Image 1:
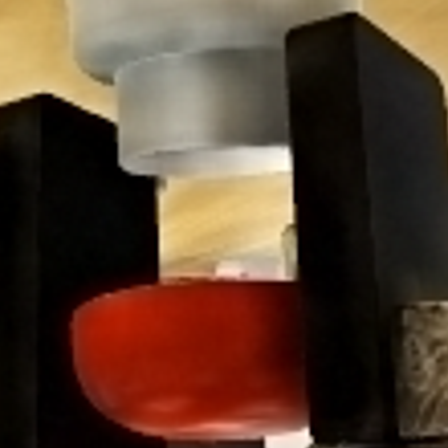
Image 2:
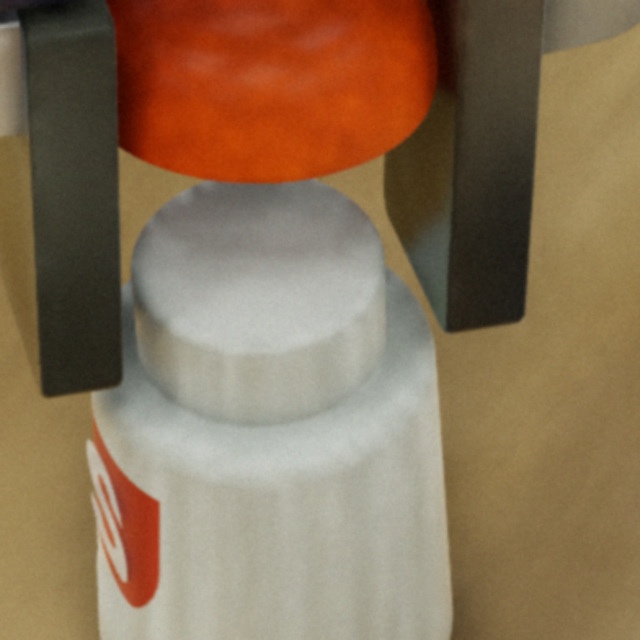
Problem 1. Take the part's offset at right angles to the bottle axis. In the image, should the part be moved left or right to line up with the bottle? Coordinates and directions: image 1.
Right
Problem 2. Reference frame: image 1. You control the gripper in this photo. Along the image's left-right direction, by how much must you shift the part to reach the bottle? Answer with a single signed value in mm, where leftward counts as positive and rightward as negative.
-1 mm
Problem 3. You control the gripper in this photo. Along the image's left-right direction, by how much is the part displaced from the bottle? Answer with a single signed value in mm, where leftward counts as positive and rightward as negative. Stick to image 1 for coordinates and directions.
+1 mm
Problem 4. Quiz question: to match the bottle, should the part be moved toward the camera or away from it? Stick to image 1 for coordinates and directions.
Away from it
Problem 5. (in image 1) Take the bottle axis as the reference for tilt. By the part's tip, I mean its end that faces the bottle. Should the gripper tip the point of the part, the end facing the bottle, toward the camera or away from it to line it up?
Toward the camera
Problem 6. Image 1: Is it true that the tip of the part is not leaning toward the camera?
Yes
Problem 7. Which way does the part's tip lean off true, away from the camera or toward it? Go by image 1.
Away
